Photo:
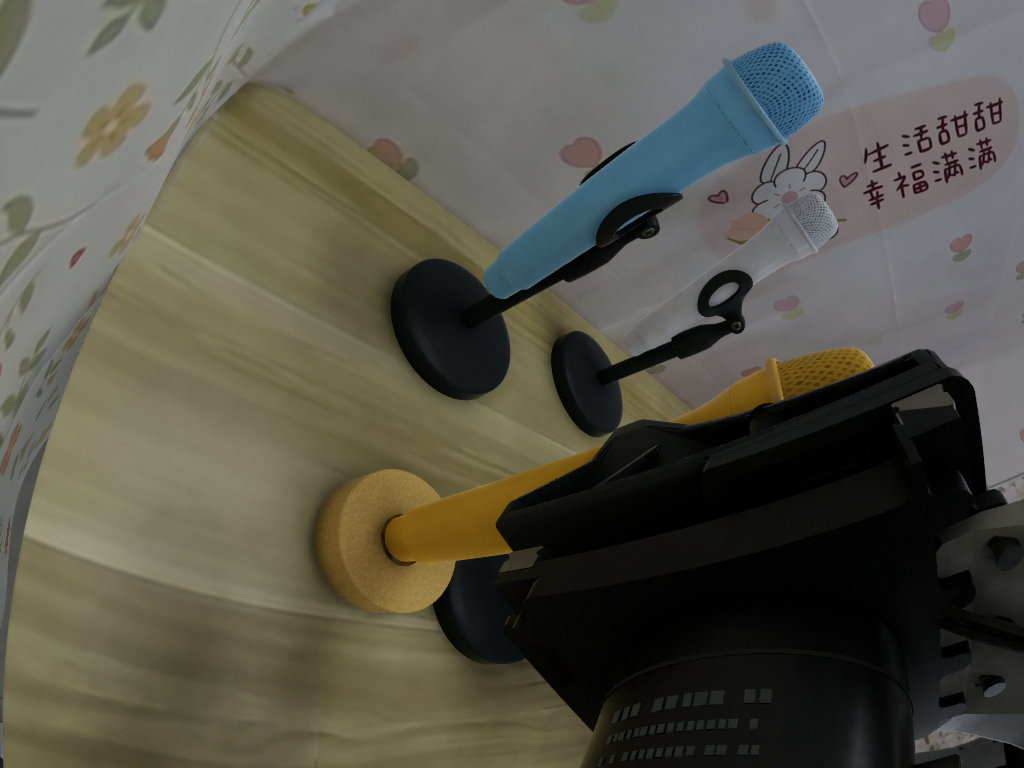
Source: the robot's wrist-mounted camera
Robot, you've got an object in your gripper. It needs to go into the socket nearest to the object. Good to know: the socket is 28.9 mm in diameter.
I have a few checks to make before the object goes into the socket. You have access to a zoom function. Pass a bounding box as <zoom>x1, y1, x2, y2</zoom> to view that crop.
<zoom>330, 430, 520, 620</zoom>
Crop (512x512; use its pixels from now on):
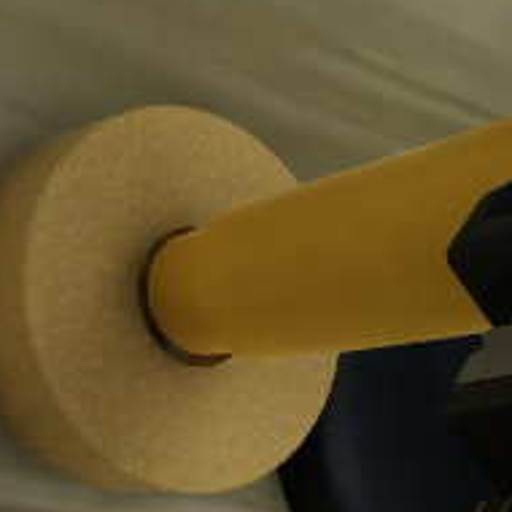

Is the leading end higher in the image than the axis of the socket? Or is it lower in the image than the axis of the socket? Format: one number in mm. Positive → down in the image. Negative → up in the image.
0

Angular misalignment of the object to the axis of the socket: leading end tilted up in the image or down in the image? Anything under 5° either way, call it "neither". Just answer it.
neither

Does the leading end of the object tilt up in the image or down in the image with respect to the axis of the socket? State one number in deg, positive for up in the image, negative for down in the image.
-1

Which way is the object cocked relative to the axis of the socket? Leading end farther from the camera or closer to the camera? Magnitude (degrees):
0°

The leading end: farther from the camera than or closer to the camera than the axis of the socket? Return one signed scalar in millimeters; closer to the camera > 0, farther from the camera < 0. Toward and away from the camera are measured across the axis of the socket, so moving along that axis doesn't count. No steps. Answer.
2
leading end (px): [195, 294]
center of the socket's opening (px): [196, 296]
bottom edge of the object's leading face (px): [208, 354]
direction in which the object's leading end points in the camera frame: [-0.75, 0.34, 0.57]
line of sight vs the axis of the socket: 38°
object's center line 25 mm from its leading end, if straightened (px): [276, 280]
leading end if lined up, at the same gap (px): [202, 295]
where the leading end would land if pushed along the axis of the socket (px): [190, 295]
